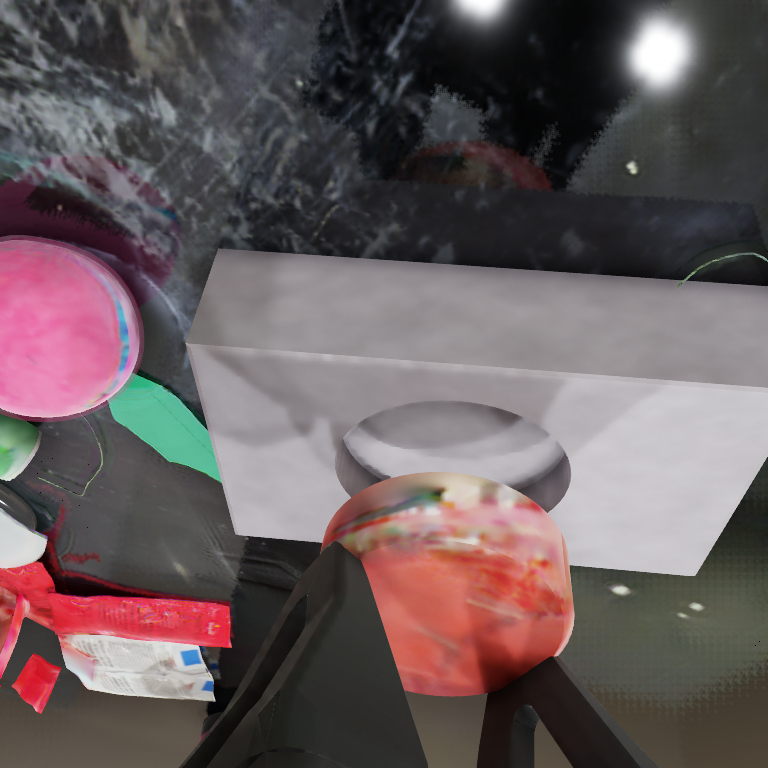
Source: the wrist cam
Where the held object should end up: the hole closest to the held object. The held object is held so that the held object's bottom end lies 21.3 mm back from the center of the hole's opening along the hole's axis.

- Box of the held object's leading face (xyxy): [326, 467, 564, 631]
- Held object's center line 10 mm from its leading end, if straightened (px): (441, 599)
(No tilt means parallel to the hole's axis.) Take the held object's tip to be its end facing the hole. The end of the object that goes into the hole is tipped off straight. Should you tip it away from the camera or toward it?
toward
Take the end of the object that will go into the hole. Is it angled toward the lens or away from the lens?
Away from the lens
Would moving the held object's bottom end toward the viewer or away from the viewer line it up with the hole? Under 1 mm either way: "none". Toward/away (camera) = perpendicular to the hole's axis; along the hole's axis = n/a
none
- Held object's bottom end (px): (443, 556)
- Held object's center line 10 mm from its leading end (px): (442, 592)
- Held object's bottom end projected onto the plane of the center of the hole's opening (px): (448, 473)
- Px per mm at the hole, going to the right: 4.3
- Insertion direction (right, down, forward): [0.10, -0.76, 0.64]
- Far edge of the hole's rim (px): (447, 535)
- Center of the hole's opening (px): (451, 475)
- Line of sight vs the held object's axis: 48°
